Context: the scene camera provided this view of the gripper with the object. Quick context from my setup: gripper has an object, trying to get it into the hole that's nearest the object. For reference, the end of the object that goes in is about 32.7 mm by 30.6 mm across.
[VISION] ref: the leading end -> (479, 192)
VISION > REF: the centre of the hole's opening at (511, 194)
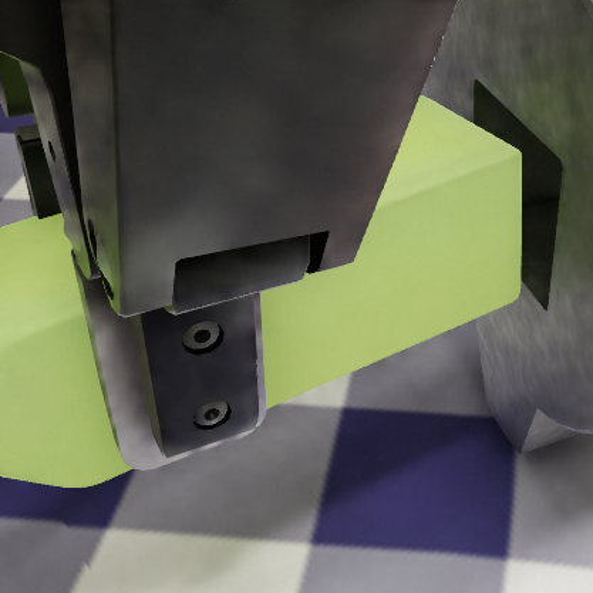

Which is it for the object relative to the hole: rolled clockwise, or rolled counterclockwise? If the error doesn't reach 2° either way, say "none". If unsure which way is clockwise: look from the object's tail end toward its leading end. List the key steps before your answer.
Across its leading end, its midline runs from (475, 118) to (482, 258)
Matched to the hole, that would run from (479, 121) to (478, 255)
So it's rolled about 5° counterclockwise
So: counterclockwise
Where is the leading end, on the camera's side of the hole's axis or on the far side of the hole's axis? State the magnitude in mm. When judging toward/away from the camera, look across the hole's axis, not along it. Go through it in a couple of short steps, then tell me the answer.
Leading end at (479, 192), hole at (511, 194)
Gap along the axis ≈ 5.7 mm
Pushed straight in, it lands at (506, 185)
Its miss has a component of 2.7 px away from the camera
Scale that way ≈ 2.07 px/mm
Offset = 2.7 / 2.07 = 1.3 mm
So: 1.3 mm to the far side
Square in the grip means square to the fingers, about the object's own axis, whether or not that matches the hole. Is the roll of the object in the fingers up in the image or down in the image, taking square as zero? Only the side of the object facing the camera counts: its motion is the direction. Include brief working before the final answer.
Across its leading end, its midline runs from (475, 118) to (482, 258)
Square in the fingers, that would run from (480, 121) to (478, 254)
So it's rolled about 6° up in the image
So: up
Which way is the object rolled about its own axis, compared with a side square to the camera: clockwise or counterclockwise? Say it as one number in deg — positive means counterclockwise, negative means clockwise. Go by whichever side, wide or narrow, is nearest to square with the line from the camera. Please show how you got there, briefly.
Across its leading end, its midline runs from (475, 118) to (482, 258)
Square to the camera, that would run from (451, 116) to (505, 266)
So it's rolled about 33° clockwise
So: -33
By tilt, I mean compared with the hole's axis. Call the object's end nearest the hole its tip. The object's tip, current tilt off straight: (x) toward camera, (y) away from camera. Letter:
y
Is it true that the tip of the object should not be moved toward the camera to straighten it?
No
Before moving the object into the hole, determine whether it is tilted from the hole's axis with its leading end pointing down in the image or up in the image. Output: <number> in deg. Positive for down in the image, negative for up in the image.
-6
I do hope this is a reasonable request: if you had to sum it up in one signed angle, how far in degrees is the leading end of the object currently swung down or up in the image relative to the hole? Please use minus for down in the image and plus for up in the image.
+6°
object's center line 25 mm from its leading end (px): (361, 236)
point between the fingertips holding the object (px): (154, 374)
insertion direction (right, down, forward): [0.92, -0.28, 0.29]
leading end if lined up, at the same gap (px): (483, 200)
